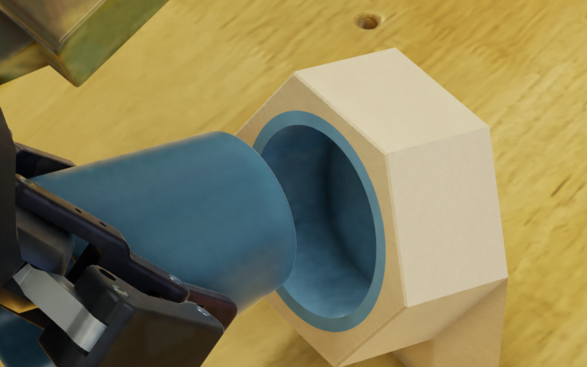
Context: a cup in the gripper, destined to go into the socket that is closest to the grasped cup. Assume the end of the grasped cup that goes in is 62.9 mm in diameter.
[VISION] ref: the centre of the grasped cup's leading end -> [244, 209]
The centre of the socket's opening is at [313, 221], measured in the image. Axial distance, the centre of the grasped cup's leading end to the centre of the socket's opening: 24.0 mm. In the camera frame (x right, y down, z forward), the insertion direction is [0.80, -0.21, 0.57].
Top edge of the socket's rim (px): [287, 126]
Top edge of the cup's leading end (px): [212, 130]
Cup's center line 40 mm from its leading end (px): [146, 254]
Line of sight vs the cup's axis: 59°
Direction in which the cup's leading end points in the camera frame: [0.77, -0.36, 0.53]
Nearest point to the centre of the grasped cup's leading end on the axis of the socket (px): [254, 238]
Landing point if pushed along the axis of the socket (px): [303, 193]
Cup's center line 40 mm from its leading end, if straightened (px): [142, 236]
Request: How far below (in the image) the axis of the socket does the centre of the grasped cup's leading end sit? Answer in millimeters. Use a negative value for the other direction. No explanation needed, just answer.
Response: -9.9
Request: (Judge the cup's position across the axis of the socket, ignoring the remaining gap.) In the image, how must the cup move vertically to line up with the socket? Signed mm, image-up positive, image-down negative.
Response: -9.9 mm
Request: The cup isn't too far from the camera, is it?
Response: Yes, it is.
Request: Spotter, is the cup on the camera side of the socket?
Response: No
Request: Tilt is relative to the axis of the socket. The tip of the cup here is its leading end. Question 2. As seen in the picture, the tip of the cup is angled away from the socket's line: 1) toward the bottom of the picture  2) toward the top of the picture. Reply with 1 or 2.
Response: 2
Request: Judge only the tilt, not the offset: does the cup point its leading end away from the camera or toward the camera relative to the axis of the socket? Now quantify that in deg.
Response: Toward, 2°
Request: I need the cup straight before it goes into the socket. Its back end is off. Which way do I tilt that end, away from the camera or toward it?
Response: Toward the camera.
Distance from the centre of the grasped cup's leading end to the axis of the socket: 10.0 mm
